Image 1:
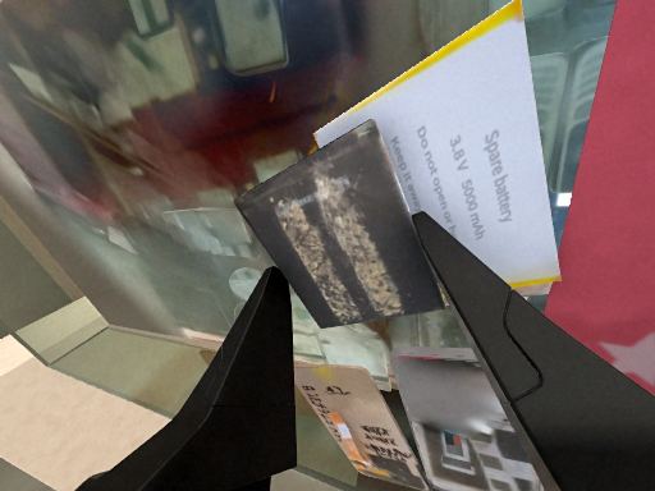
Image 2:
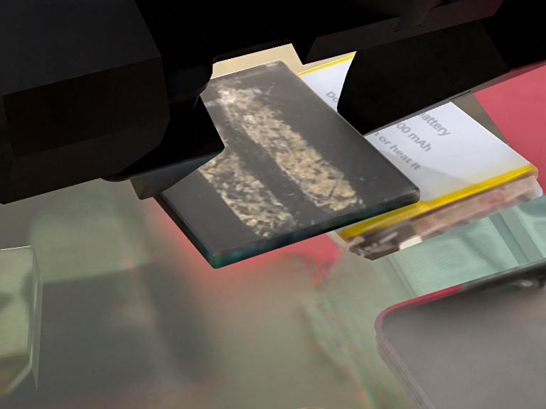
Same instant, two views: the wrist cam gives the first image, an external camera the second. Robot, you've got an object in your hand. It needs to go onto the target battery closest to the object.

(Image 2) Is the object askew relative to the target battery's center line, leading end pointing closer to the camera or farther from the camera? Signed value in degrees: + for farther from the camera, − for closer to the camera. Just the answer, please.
1.4
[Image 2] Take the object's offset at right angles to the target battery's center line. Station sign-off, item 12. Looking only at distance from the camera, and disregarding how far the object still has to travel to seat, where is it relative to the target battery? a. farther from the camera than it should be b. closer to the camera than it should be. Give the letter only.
b
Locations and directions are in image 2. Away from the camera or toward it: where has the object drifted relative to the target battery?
Toward it
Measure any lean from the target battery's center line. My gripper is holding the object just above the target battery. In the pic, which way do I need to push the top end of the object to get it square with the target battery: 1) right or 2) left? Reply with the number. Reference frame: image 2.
2
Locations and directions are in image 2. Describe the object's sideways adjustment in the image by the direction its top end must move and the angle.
Left, 4.3°
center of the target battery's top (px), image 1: [433, 204]
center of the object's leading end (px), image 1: [340, 249]
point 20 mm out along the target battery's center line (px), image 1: [439, 226]
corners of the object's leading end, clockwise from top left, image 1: [237, 197], [373, 115], [445, 302], [322, 323]
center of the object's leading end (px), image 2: [250, 162]
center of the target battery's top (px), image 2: [363, 133]
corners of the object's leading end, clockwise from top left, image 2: [89, 124], [280, 69], [421, 202], [214, 272]
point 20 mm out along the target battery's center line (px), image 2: [360, 72]
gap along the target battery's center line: 6.5 mm
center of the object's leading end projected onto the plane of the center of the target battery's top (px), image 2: [252, 182]
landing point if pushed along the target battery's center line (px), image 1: [345, 242]
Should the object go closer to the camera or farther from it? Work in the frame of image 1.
Closer
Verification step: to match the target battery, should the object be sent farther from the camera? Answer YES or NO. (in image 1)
NO
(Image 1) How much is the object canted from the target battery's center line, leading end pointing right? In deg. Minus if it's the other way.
-4.5
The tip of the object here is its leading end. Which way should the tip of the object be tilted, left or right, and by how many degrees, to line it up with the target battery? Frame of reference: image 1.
Right, 4.5 degrees
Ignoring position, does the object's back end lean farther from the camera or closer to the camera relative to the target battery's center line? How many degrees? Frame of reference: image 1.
farther, 0.9°
